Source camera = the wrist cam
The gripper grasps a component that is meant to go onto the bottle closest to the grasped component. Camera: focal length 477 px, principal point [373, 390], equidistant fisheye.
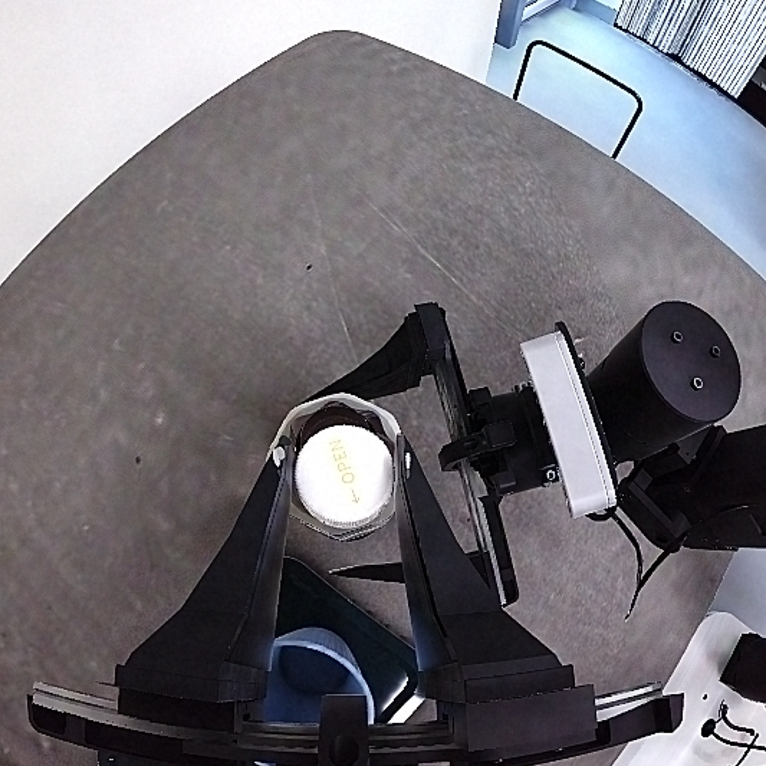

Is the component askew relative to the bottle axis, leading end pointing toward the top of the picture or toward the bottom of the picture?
down

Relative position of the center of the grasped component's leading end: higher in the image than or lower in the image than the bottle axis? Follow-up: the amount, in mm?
lower, 15 mm

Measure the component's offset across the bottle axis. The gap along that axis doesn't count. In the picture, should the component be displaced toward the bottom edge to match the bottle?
No

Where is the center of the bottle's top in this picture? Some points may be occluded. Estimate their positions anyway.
[336, 440]

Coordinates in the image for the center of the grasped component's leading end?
[345, 482]

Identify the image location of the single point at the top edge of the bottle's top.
[336, 404]

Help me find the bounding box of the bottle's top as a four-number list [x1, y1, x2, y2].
[299, 404, 372, 475]

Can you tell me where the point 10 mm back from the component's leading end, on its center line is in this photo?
[344, 475]

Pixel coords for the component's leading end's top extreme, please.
[345, 438]

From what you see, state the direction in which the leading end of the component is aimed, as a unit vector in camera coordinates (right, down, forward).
[-0.04, 0.39, 0.92]

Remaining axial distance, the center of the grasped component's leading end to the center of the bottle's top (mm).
Hard to tell when looking along the axis: roughly 0 to 6 mm. A side view would settle it.

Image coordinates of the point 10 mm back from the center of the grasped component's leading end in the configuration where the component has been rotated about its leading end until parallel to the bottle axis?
[344, 478]

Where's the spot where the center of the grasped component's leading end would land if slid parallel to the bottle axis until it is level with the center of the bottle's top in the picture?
[345, 483]

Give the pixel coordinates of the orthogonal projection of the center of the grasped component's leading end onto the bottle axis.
[335, 438]
